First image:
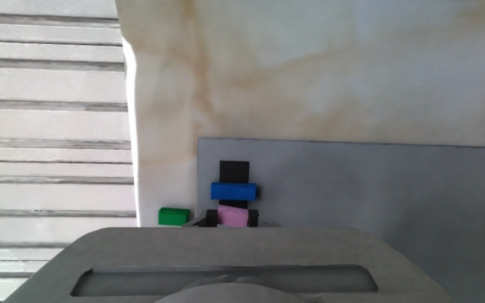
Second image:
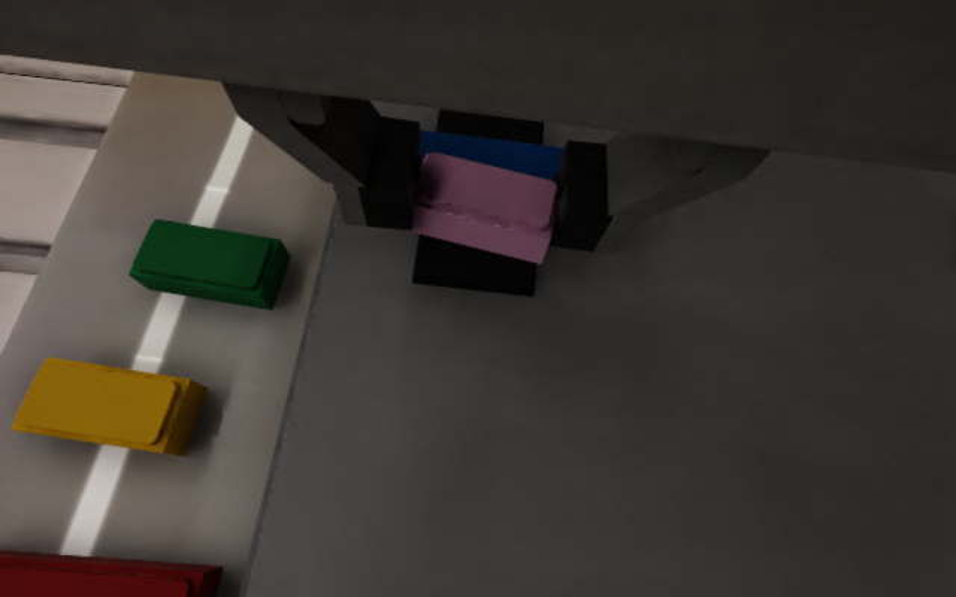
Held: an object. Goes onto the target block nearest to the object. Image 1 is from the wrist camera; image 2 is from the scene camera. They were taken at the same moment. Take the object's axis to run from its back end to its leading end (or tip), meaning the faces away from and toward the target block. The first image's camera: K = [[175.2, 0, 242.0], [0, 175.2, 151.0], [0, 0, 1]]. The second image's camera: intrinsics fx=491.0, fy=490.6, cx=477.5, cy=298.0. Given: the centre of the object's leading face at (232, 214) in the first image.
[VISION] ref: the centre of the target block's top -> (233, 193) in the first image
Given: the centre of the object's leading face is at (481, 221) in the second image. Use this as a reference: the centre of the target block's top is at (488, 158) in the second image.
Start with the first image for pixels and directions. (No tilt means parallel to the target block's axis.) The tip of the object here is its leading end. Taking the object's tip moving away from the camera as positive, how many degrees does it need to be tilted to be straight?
-7°
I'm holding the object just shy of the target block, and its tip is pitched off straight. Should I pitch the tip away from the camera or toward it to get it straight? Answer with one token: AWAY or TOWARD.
TOWARD
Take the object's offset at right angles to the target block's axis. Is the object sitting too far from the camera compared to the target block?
Yes
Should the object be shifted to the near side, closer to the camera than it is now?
Yes
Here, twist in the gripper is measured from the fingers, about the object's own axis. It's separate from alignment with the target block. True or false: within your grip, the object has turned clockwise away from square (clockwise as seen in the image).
True
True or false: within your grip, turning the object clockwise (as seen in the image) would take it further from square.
True
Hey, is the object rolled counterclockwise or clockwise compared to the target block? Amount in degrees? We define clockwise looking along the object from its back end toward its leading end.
Clockwise, 9°
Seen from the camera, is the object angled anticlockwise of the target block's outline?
No
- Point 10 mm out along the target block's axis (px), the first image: (233, 197)
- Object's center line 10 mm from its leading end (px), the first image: (232, 218)
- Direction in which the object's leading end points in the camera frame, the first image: [-0.04, -0.03, 1.00]
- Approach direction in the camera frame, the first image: [-0.03, -0.16, 0.99]
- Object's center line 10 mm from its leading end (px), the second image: (486, 192)
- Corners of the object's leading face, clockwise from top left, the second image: (426, 181), (552, 212), (541, 264), (406, 230)
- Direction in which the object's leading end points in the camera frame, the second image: [-0.09, 0.49, 0.87]
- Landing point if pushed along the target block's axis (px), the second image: (480, 229)
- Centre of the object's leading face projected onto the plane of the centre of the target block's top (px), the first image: (232, 212)
